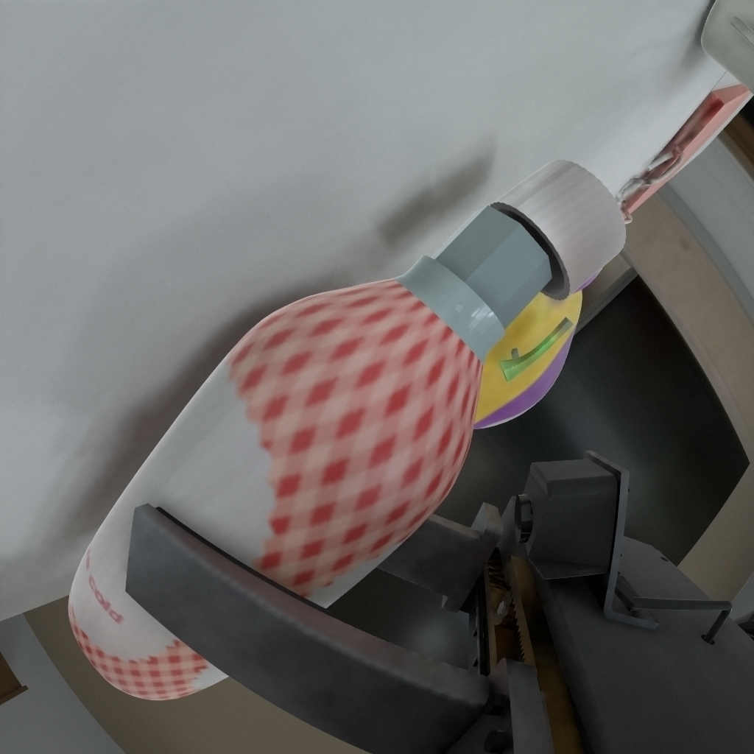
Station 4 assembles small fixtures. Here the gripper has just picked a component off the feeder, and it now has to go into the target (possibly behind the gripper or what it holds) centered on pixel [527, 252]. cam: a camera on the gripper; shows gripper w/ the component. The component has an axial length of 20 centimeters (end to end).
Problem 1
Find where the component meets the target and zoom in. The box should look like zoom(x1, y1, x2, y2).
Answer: zoom(210, 110, 610, 510)
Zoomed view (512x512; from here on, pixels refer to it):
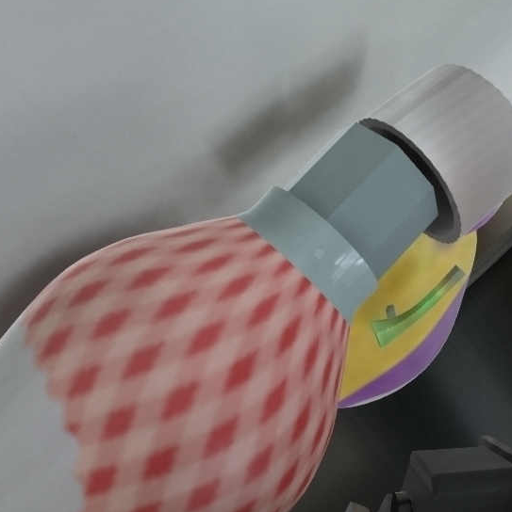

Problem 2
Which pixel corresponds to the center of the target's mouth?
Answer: (406, 182)

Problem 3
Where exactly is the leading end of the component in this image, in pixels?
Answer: (389, 170)

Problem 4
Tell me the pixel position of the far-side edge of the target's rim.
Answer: (388, 194)

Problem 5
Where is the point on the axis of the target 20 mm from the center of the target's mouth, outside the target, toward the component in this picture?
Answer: (331, 241)

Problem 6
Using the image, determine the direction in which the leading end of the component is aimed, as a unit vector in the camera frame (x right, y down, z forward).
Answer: [0.69, -0.71, -0.14]

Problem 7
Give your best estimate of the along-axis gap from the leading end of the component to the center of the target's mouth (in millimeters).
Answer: 2.5 mm

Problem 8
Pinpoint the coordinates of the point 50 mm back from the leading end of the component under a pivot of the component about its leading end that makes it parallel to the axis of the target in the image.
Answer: (184, 331)

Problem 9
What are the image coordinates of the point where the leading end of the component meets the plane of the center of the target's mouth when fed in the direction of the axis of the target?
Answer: (398, 163)

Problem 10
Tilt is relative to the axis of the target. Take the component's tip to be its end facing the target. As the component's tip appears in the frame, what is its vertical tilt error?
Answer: Tip tilted up

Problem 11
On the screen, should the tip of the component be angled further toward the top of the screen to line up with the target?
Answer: No

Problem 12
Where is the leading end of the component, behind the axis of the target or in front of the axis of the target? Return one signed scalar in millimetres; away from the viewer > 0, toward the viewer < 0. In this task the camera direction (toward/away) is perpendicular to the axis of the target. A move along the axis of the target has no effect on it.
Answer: -2.6

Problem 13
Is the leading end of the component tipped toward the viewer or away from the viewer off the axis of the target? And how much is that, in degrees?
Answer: toward, 1°
